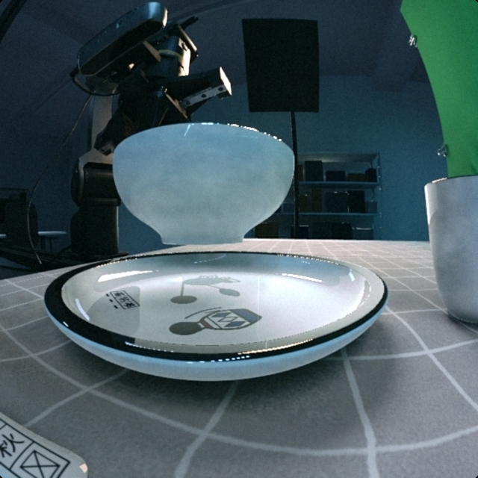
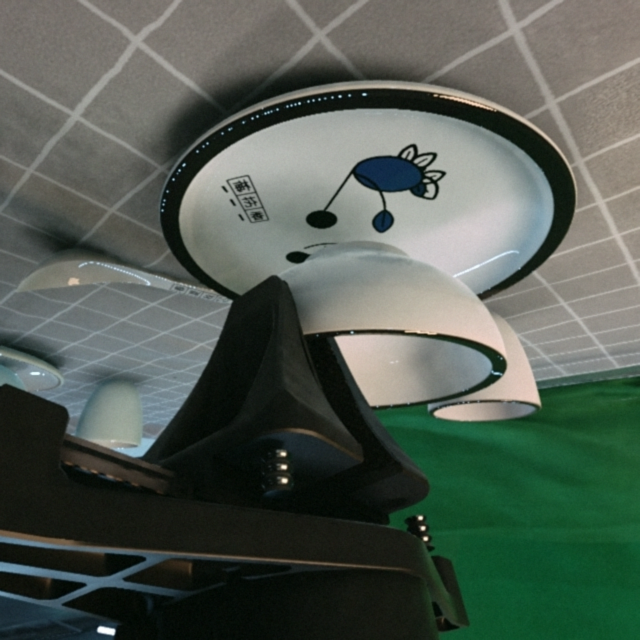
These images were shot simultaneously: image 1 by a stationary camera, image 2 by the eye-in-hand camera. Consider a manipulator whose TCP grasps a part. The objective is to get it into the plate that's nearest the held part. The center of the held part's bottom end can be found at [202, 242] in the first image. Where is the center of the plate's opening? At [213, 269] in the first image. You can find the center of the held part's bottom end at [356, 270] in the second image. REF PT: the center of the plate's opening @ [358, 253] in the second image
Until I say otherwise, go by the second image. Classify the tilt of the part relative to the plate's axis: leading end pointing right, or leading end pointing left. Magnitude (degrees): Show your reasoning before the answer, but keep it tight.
Leading end at [356, 270]
50 mm back along its center line: [361, 375]
If it were straight, that would be at [358, 376]
The difference has a component of 2.8 px right
At about 2.42 px/mm, that's 2.8 / 2.42 = 1.2 mm
Its tail end leans asin(1.2 / 50) = 1° that way, so its leading end points left
So: 1° left

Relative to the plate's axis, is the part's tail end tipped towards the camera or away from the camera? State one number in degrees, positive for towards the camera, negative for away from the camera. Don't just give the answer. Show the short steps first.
If it were straight, the part would be seen about 61° from end-on
It's seen about 61° from end-on
Its tail end leans 61 - 61 = 0°
So: 0

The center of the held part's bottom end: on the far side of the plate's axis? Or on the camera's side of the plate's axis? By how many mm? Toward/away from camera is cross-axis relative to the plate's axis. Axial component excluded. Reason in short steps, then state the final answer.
The second image: leading end at [356, 270], plate at [358, 253]
The first image: leading end at [202, 242], plate at [213, 269]
Let g be the gap along the axis, d the offset away from the second image's camera, and s the offset to the right in the second image
s ≈ -0.9 mm
In the second image it looks 7.6 mm out along the axis: 0.86 g + 0.51 d = 7.6
In the first image it looks 17.2 mm out along the axis: 0.98 g - 0.17 d + 0.11 s = 17.2
Solving: g = 15.7 mm, d = -11.5 mm
So: 11.5 mm to the camera's side
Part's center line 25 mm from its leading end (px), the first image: [202, 202]
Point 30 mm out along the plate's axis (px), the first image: [213, 219]
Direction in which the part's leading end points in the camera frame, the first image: [-0.01, 1.00, 0.04]
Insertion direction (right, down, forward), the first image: [0.00, 1.00, 0.07]
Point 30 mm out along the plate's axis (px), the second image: [359, 308]
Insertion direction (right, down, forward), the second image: [0.01, -0.92, 0.38]
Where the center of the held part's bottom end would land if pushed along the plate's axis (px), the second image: [356, 240]
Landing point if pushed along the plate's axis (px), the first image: [202, 267]

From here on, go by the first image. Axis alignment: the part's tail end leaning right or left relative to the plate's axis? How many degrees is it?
1° right

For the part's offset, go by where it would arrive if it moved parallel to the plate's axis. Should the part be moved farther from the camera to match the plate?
No

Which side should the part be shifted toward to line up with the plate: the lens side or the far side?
the lens side

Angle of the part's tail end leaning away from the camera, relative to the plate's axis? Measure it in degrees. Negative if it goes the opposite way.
1
